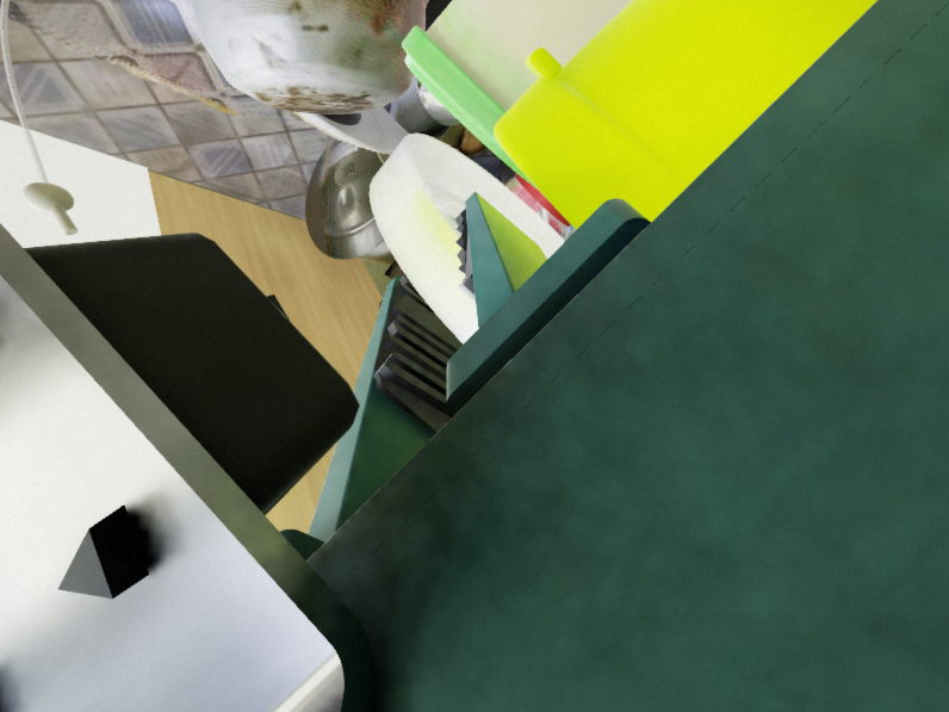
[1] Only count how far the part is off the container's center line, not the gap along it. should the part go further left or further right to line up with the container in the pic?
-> further right

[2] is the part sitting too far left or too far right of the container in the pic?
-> too far left

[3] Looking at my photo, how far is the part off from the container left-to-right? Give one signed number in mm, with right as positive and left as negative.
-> -16 mm
